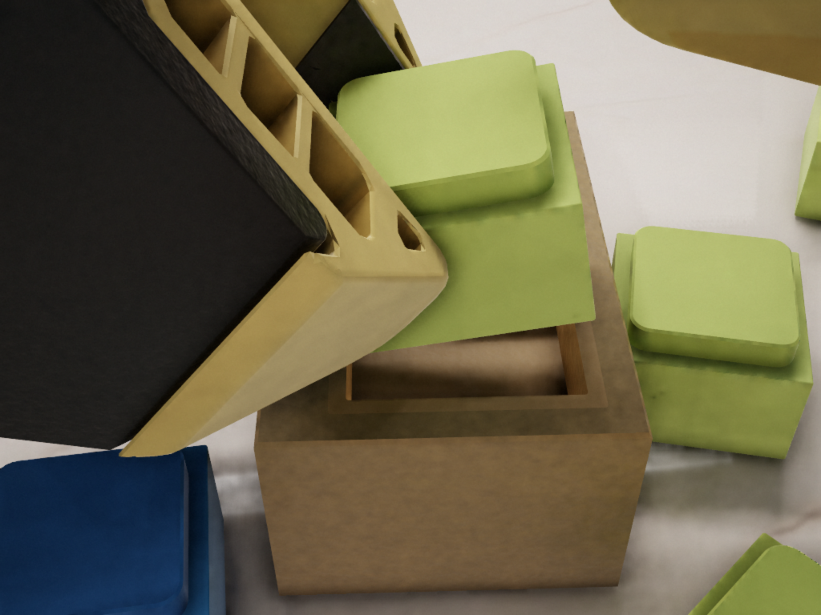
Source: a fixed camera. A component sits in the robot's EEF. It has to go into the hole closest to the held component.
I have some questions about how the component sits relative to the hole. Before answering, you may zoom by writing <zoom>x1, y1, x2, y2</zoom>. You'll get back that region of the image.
<zoom>250, 80, 680, 510</zoom>
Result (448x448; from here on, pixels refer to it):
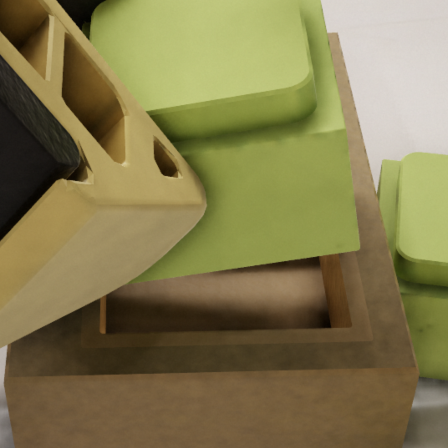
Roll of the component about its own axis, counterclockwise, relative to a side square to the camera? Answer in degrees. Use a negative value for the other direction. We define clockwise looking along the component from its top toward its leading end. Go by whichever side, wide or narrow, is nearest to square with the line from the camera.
-6
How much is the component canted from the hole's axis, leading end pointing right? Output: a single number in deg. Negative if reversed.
11
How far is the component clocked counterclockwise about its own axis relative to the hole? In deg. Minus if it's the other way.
-1
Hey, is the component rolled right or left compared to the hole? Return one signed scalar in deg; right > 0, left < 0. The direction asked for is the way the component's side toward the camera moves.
-1
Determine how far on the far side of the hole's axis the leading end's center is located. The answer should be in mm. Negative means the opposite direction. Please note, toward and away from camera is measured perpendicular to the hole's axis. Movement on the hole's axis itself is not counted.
1.8
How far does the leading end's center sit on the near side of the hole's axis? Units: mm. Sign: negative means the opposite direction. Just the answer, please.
-1.8
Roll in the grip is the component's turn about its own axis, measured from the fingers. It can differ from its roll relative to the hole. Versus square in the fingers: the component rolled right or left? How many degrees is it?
1° left
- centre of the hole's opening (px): (218,242)
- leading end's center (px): (226,186)
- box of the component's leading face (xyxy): [107, 96, 360, 288]
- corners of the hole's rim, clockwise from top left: (103,169), (321,164), (352,327), (99,333)
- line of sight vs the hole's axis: 46°
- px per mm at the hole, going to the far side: 5.0
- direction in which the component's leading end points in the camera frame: [0.20, 0.71, 0.67]
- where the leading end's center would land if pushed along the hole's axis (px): (224,233)
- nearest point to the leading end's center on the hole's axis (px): (220,195)
